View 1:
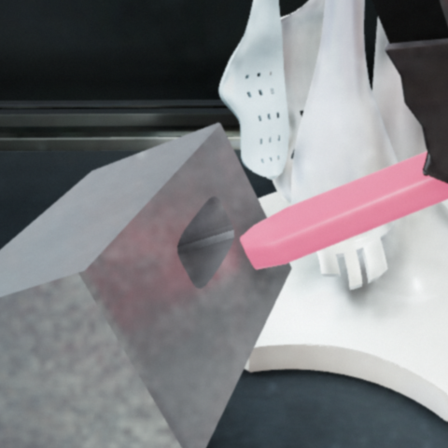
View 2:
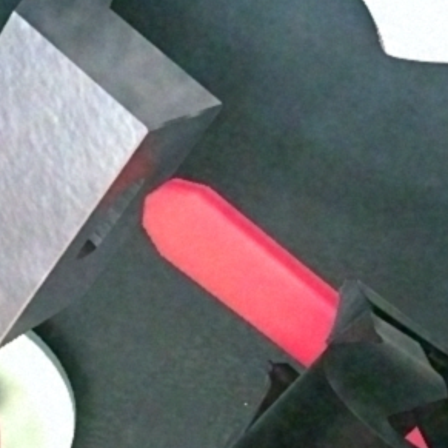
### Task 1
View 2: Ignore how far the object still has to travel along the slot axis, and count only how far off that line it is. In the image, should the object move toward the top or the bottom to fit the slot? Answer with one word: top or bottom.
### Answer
bottom
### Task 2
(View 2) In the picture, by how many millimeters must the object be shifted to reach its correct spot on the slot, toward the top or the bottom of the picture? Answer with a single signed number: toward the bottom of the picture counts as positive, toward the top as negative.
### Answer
+11 mm
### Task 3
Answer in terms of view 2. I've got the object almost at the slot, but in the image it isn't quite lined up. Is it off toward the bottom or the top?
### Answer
top
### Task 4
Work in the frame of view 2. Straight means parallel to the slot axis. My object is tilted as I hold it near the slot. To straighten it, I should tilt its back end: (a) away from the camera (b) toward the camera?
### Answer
a
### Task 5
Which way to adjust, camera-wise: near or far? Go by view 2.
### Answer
Near.
